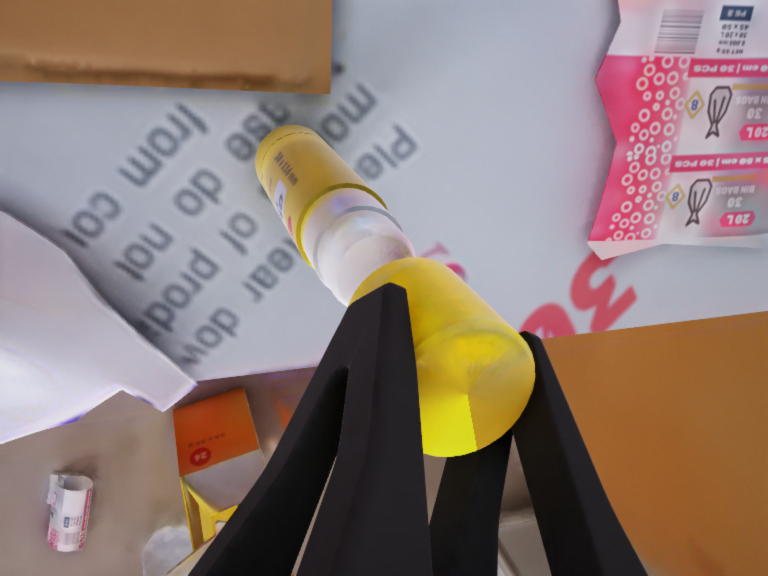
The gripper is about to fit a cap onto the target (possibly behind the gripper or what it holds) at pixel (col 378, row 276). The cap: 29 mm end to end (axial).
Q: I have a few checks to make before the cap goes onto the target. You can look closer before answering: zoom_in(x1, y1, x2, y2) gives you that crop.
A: zoom_in(260, 200, 490, 430)
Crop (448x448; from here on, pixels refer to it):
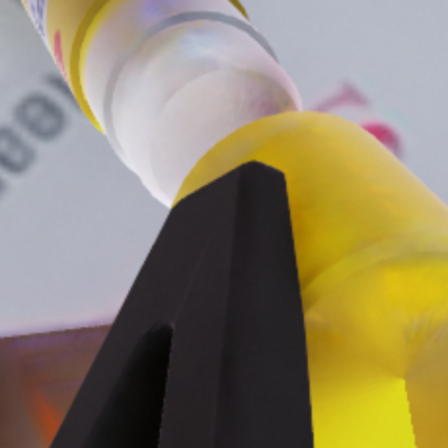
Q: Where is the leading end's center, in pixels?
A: (287, 229)
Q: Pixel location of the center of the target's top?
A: (230, 149)
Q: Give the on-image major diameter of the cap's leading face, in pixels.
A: 255
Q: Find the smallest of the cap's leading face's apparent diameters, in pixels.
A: 213
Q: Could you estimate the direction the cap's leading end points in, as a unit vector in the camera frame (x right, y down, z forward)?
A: [-0.31, -0.39, 0.87]
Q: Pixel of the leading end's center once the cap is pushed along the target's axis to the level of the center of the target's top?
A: (237, 164)
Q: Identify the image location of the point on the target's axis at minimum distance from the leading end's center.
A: (280, 213)
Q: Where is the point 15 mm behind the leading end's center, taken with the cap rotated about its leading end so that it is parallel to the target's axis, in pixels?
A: (340, 301)
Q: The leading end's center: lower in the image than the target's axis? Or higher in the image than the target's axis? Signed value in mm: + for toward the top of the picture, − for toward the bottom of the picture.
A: -1.9
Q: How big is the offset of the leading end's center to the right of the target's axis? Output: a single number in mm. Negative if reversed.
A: 0.8
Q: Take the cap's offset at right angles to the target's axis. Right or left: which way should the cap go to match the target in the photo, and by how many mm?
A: Left, 0.8 mm
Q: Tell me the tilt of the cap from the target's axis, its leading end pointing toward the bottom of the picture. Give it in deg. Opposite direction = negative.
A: 0.5
